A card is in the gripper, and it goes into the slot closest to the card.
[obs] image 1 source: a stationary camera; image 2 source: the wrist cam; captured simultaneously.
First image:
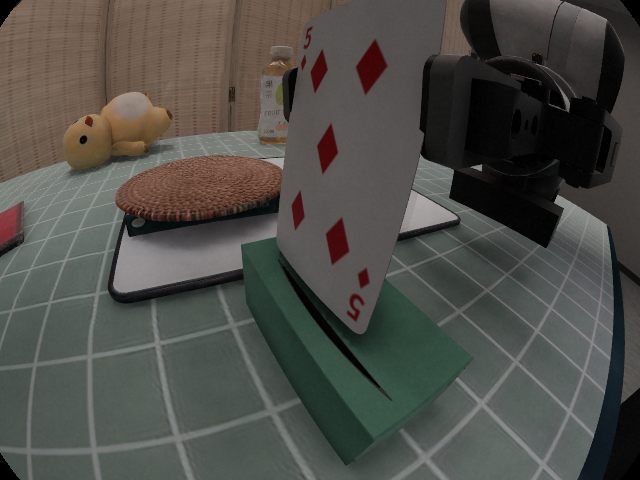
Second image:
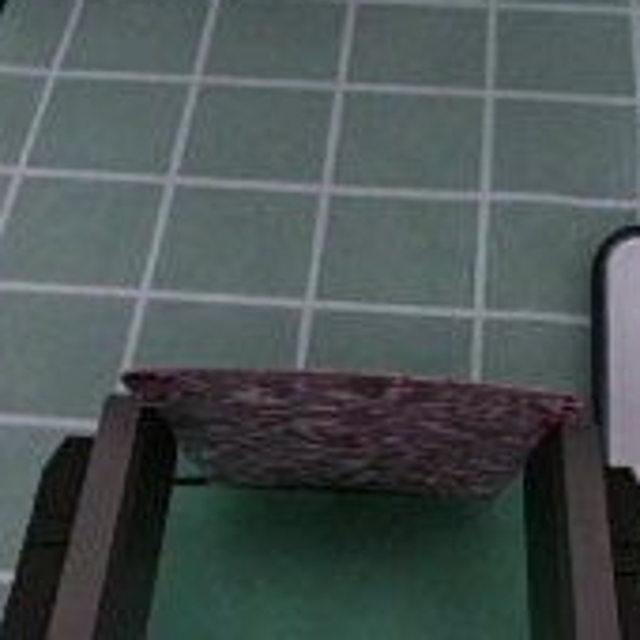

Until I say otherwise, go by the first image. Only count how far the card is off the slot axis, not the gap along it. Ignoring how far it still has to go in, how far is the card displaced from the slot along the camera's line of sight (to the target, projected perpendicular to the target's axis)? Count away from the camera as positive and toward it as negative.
+11.1 mm
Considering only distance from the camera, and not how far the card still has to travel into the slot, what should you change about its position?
Move it closer to the camera
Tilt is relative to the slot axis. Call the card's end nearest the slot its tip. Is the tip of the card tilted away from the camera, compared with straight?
No
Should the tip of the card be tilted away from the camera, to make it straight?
Yes
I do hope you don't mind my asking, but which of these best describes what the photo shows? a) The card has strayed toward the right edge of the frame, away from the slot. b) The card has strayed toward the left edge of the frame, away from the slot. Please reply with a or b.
b
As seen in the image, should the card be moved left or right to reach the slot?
Right
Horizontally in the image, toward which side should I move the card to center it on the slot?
The right.
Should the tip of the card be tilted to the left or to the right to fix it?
The tip should be tilted to the right.
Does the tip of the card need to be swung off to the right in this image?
Yes.
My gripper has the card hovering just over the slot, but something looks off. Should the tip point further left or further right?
Further right.
